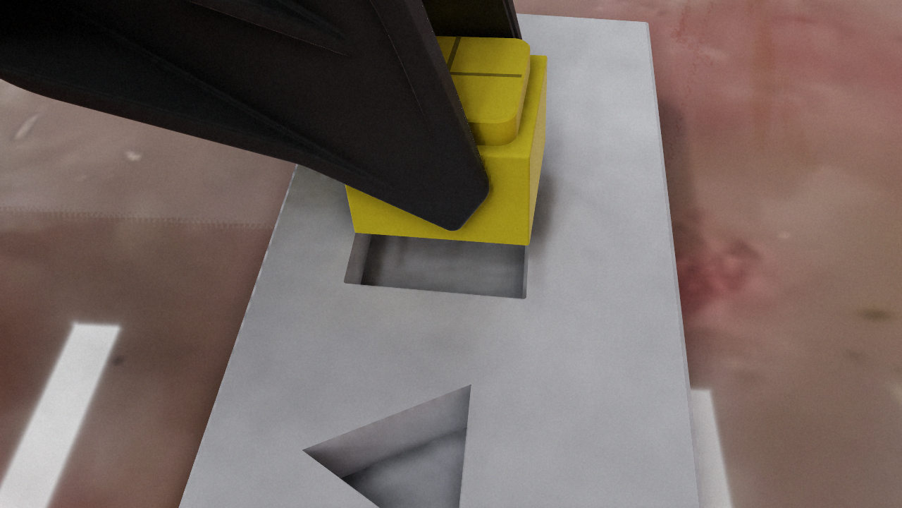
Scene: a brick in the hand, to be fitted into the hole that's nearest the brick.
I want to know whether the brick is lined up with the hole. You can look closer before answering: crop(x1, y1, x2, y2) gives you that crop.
crop(240, 20, 670, 450)
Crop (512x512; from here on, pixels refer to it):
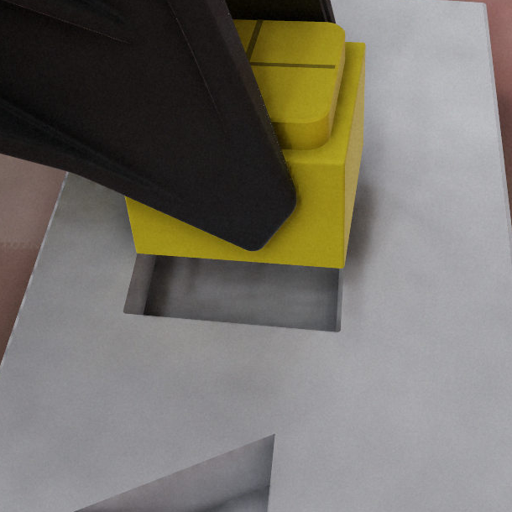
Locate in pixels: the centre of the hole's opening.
(242, 242)
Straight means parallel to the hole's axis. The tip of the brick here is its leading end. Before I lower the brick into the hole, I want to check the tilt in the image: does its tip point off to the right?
Yes
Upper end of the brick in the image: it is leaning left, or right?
left
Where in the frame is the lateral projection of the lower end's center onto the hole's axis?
(242, 214)
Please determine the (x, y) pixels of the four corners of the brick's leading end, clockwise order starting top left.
(183, 133), (363, 142), (344, 269), (135, 254)
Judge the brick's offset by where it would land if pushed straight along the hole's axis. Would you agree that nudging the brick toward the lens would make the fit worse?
No
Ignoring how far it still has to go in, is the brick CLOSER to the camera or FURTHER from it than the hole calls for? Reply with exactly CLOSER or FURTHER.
FURTHER
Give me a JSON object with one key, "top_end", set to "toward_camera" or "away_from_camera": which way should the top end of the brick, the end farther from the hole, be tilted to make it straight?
{"top_end": "toward_camera"}
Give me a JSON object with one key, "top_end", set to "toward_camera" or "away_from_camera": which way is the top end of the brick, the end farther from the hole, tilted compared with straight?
{"top_end": "away_from_camera"}
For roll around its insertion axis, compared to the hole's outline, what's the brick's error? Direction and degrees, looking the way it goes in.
Clockwise 4°
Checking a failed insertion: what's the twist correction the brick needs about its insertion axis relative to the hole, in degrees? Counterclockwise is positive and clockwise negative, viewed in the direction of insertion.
4°
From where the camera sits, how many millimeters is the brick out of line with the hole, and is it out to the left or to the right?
2.1 mm, to the right
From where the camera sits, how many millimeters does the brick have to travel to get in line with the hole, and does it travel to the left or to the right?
2.1 mm, to the left
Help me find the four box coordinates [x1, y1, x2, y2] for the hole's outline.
[122, 166, 347, 332]
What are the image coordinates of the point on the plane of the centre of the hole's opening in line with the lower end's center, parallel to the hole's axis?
(255, 223)
